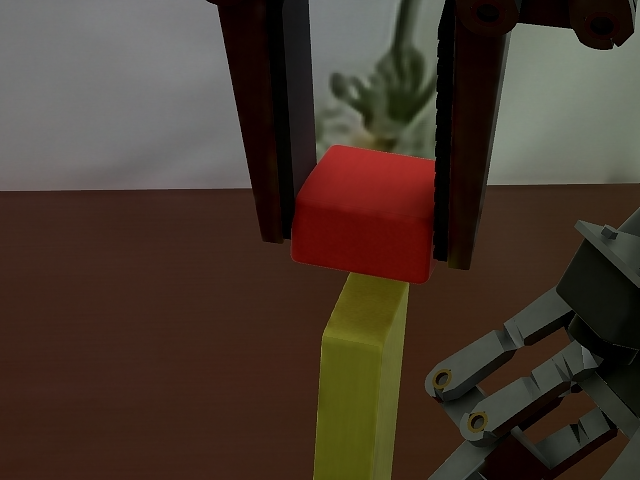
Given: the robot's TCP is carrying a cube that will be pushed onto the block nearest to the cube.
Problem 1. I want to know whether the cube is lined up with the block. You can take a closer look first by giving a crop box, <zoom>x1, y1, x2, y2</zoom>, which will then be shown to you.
<zoom>190, 80, 490, 380</zoom>
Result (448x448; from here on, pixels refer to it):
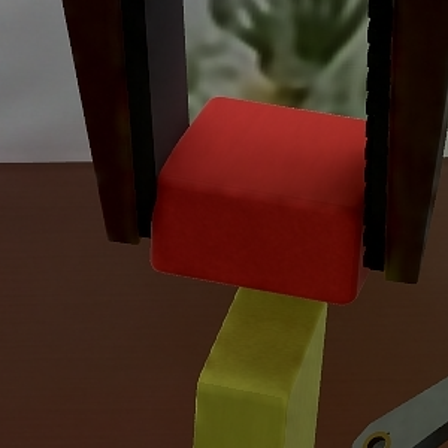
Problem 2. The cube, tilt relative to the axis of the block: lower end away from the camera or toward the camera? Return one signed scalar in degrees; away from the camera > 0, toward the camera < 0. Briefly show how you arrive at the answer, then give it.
Lower end at (276, 244)
10 mm back along its center line: (280, 182)
If it were straight, that would be at (280, 185)
The difference has a component of 3.1 px away from the camera
At about 3.69 px/mm, that's 3.1 / 3.69 = 0.8 mm
Its rear end leans asin(0.8 / 10) = 5° that way, so its lower end points toward the camera
Answer: -5
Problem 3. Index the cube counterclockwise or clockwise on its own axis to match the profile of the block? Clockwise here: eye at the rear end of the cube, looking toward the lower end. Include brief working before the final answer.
Across its lower end, its midline runs from (176, 227) to (377, 262)
Matched to the block, that would run from (175, 229) to (378, 260)
So it's rolled about 2° clockwise
Answer: Counterclockwise
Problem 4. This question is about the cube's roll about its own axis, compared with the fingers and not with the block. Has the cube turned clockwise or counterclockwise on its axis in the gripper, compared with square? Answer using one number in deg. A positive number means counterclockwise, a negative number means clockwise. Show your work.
Across its lower end, its midline runs from (176, 227) to (377, 262)
Square in the fingers, that would run from (174, 230) to (378, 258)
So it's rolled about 4° clockwise
Answer: -4
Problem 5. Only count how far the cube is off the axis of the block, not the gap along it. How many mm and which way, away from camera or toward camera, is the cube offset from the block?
4.3 mm away from the camera.
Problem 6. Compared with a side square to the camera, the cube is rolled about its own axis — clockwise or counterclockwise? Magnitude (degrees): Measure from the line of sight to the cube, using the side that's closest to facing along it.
Clockwise, 13 degrees
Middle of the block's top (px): (264, 333)
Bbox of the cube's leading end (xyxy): [145, 184, 399, 310]
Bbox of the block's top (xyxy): [195, 274, 330, 396]
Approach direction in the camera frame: [-0.04, 0.84, 0.54]
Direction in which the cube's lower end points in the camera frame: [-0.04, 0.88, 0.47]
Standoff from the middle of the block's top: 12.6 mm
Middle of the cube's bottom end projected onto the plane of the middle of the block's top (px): (271, 316)
